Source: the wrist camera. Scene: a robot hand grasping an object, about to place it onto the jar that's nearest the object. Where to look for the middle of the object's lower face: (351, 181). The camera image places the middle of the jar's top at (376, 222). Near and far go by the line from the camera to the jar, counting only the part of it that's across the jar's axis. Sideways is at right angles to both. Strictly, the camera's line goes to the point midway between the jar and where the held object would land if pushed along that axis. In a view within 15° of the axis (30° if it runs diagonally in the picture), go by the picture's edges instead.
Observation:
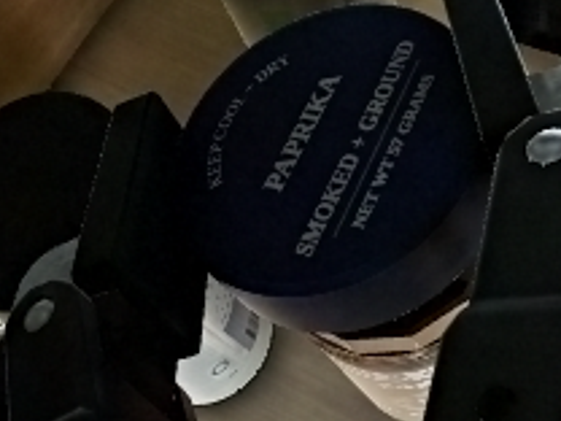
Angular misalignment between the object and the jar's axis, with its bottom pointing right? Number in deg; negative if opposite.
+7
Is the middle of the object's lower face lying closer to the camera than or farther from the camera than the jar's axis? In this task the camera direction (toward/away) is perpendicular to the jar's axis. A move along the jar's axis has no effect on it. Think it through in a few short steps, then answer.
Bottom at (351, 181), jar at (376, 222)
Gap along the axis ≈ 22.5 mm
Pushed straight on, it lands at (377, 233)
Its miss has a component of 11.0 px closer to the camera
Scale that way ≈ 5.15 px/mm
Offset = 11.0 / 5.15 = 2.1 mm
So: Closer
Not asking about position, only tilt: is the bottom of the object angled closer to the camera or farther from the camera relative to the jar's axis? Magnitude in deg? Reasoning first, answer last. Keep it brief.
Bottom at (351, 181)
10 mm back along its center line: (325, 146)
If it were straight, that would be at (337, 152)
The difference has a component of 11.1 px farther from the camera
At about 6.02 px/mm, that's 11.1 / 6.02 = 1.8 mm
Its upper end leans asin(1.8 / 10) = 10° that way, so its bottom points closer to the camera
So: Closer, 10°
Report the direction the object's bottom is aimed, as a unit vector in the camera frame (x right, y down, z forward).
[0.37, 0.64, 0.68]
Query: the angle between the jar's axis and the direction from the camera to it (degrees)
24°
